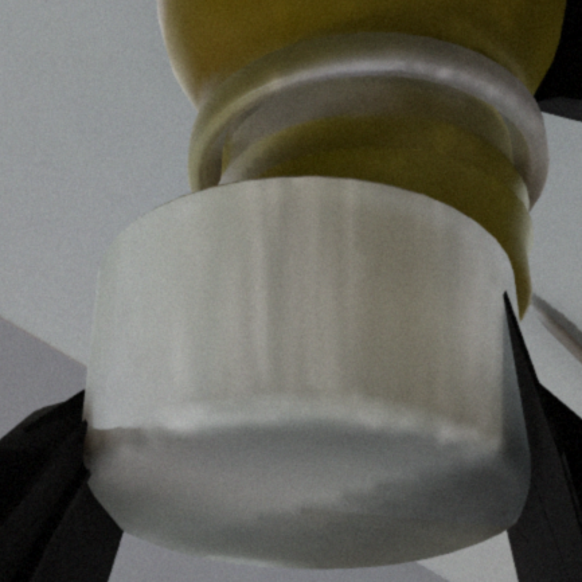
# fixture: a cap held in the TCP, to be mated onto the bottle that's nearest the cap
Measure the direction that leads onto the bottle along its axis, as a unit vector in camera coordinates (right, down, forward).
[0.05, -0.79, 0.61]
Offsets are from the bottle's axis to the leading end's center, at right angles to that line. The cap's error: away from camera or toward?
Toward the camera.
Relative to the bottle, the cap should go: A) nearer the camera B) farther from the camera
B
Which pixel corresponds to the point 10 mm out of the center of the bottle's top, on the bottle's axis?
(384, 432)
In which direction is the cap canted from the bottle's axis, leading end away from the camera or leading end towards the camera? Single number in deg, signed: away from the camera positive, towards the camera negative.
-1.3
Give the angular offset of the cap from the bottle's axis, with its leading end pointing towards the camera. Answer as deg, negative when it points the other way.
1.3
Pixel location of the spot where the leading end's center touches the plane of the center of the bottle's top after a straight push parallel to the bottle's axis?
(303, 270)
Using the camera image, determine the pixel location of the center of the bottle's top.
(379, 317)
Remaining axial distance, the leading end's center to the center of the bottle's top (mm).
2 mm
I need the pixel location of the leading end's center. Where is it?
(303, 292)
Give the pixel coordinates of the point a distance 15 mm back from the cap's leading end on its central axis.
(304, 484)
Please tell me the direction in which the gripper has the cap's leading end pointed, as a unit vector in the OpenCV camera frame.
[0.04, -0.80, 0.59]
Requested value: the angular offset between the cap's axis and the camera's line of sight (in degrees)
60.6°
